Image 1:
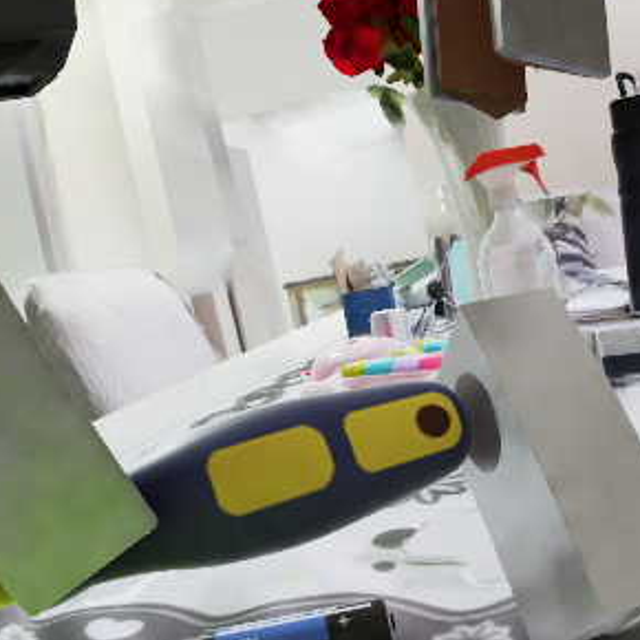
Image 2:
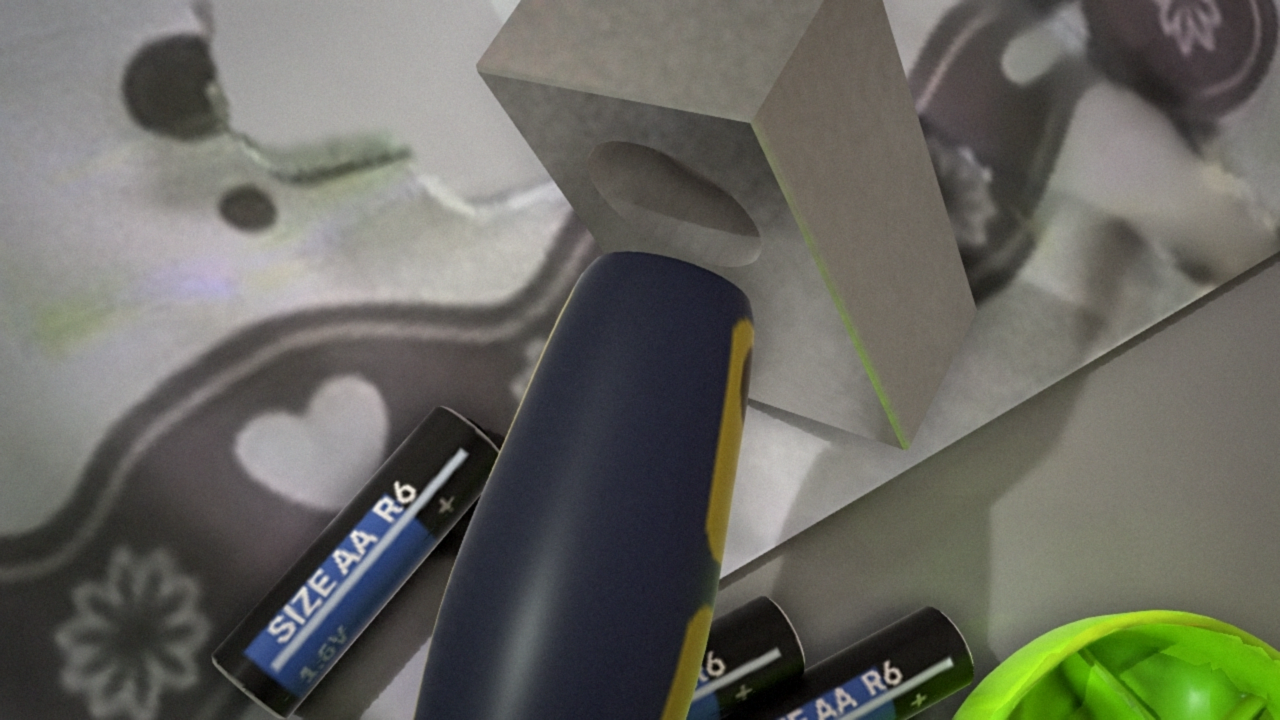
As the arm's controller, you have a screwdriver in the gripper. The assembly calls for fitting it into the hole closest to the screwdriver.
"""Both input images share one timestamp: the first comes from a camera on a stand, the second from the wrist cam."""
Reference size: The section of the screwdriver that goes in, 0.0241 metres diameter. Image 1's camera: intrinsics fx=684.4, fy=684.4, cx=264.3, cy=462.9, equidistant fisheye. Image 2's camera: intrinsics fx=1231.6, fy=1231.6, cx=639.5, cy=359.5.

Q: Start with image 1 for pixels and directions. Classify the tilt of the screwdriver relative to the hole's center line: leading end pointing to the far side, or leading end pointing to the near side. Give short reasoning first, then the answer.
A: If it were straight, the screwdriver would be seen about 69° from end-on
It's seen about 56° from end-on
Its tail end leans 69 - 56 = 13° to the near side, so its leading end points to the far side
Final answer: Far side
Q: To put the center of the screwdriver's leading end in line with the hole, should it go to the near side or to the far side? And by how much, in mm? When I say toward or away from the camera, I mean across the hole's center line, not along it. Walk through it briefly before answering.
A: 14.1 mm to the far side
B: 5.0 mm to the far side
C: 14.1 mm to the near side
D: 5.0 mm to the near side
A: Image 1: leading end at (448, 423), hole at (476, 422)
Image 2: leading end at (674, 277), hole at (672, 206)
Let g be the gap along the axis, d the offset away from image 1's camera, and s the offset downward in image 1
s ≈ -1.5 mm
In image 1 it looks 6.3 mm out along the axis: 0.92 g + 0.4 d = 6.3
In image 2 it looks 4.6 mm across the axis (right is positive): -0.98 d + 0.21 s = 4.6
Solving: g = 9.0 mm, d = -5.0 mm
Final answer: B
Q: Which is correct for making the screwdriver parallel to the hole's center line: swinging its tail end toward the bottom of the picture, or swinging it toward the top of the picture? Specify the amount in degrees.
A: Up, 2°
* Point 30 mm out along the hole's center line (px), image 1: (360, 453)
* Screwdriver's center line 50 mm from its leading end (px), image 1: (248, 485)
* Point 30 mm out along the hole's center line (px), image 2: (552, 406)
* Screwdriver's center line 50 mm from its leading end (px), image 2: (555, 688)
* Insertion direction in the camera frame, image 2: [0.48, -0.82, 0.30]
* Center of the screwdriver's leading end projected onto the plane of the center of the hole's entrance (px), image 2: (709, 219)
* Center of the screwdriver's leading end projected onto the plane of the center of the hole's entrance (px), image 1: (482, 414)
